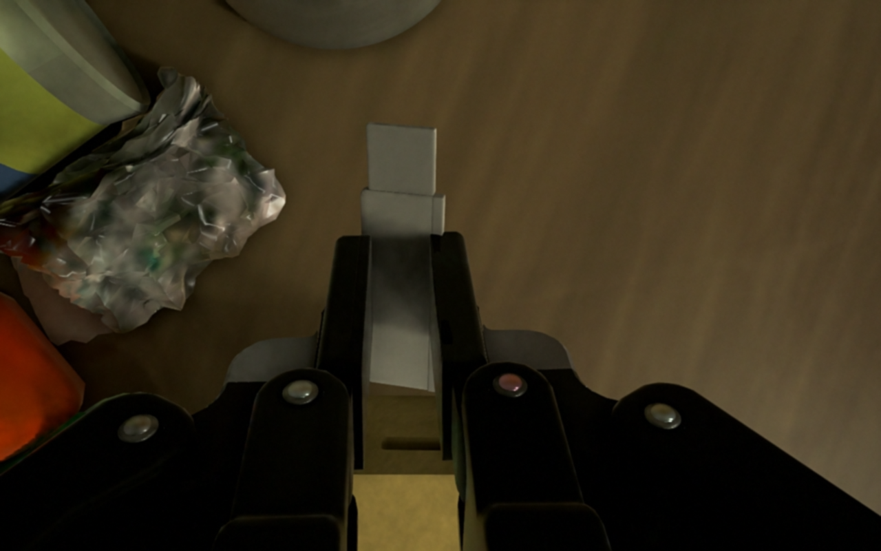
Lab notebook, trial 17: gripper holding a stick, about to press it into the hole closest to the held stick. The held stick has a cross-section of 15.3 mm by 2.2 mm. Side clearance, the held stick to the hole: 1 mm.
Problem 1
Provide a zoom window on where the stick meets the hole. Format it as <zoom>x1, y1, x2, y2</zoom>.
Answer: <zoom>170, 50, 630, 510</zoom>
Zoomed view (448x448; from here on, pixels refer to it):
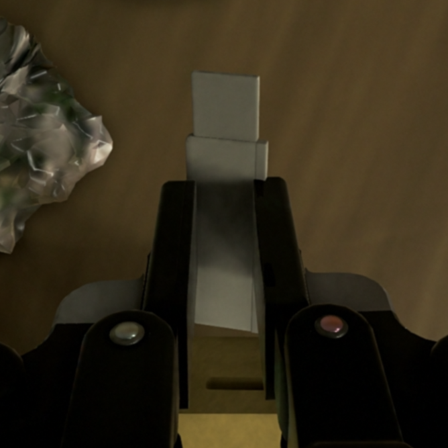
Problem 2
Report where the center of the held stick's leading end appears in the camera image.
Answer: [226, 325]
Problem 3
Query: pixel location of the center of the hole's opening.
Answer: [243, 383]
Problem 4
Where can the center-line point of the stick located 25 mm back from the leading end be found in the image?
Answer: [226, 226]
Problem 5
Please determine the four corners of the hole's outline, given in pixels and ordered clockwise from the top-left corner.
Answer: [206, 377], [281, 377], [282, 390], [205, 390]
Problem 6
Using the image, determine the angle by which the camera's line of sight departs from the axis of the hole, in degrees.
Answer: 46°
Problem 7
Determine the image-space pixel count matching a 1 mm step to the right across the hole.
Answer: 4.4
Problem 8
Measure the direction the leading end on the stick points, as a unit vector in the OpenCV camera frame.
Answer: [-0.03, 0.86, 0.51]
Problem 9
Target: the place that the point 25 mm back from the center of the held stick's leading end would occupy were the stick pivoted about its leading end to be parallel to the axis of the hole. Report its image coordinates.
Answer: [228, 225]
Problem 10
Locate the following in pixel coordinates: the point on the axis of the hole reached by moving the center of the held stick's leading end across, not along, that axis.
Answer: [246, 324]
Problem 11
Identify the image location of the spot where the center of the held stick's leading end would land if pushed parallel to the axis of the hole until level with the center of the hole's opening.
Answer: [225, 384]
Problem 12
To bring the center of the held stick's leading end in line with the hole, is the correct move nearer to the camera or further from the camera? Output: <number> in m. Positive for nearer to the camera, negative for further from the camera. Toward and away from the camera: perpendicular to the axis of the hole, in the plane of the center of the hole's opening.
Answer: -0.0005
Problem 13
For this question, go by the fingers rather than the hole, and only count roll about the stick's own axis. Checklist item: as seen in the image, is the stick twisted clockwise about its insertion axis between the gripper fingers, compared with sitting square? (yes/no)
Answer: Yes
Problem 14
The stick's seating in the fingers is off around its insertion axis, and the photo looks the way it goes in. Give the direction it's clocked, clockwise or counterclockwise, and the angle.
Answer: clockwise, 15°
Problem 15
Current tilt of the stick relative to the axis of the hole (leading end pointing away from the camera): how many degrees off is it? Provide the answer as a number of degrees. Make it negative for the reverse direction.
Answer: +1
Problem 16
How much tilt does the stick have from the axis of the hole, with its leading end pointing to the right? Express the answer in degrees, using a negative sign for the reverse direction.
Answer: +1
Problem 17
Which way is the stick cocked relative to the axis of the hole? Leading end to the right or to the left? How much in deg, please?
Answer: right, 1°
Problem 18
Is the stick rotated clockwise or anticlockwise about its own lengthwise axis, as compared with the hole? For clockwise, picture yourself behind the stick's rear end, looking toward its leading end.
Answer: clockwise
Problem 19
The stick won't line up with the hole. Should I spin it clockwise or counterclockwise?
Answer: Spin it 13° counterclockwise.
